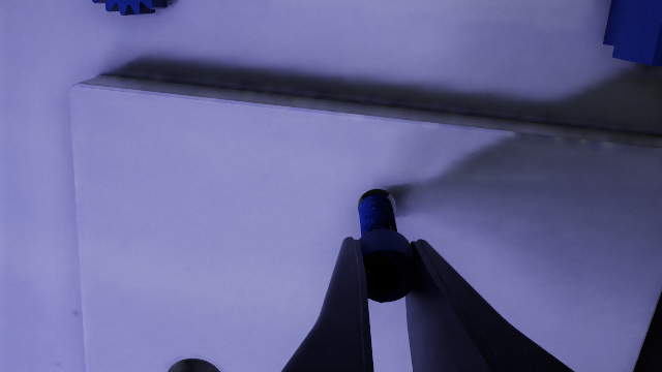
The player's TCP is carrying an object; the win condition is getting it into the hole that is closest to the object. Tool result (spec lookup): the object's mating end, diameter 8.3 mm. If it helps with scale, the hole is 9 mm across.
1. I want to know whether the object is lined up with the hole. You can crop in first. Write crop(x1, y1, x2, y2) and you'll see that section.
crop(330, 170, 450, 290)
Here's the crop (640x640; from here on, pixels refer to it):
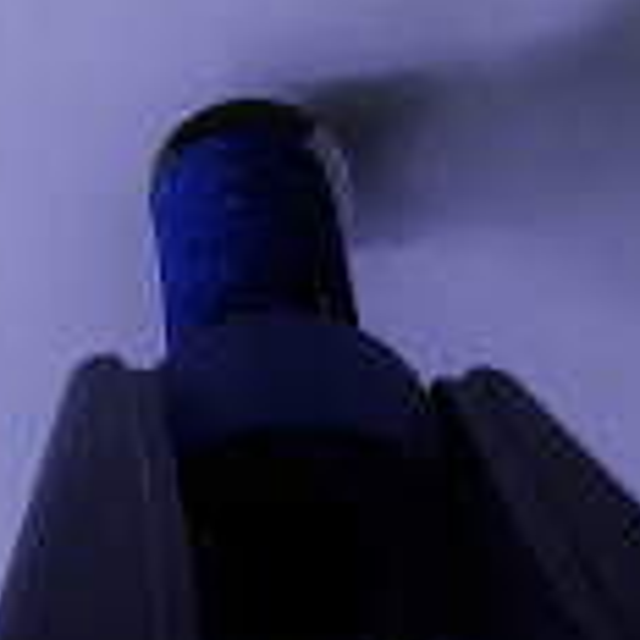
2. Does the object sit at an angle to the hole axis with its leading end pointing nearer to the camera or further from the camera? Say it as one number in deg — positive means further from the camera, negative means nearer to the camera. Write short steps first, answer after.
If it were straight, the object would be seen about 22° from end-on
It's seen about 29° from end-on
Its rear end leans 29 - 22 = 7° further from the camera, so its leading end points nearer to the camera
So: -7
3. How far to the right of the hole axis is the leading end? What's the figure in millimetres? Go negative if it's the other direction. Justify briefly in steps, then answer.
Leading end at (242, 201), hole at (250, 192)
Gap along the axis ≈ 1.4 mm
Pushed straight in, it lands at (241, 190)
Its miss has a component of 8.1 px to the left
Scale that way ≈ 21.86 px/mm
Offset = 8.1 / 21.86 = 0.4 mm
So: -0.4
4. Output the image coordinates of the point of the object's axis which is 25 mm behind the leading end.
(282, 521)
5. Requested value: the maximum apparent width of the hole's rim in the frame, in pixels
197 px
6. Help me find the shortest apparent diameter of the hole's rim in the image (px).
180 px
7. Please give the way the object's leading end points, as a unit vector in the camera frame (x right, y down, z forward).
[0.02, -0.44, 0.90]
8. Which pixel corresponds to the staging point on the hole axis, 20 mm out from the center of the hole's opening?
(274, 379)
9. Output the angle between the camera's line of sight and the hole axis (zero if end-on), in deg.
22°
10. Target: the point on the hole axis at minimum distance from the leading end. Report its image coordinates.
(251, 204)
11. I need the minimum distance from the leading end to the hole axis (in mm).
0.4 mm
